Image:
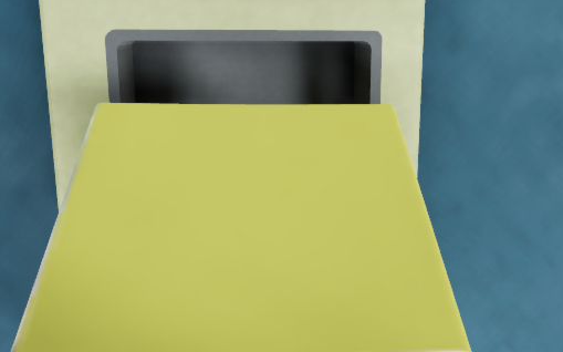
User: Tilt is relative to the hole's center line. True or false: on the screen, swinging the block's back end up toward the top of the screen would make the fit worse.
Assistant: False
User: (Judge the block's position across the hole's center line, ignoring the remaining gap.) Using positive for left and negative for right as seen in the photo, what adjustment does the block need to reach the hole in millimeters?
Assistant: -1 mm
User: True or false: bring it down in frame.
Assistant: False
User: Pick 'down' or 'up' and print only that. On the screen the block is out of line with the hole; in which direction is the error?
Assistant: down
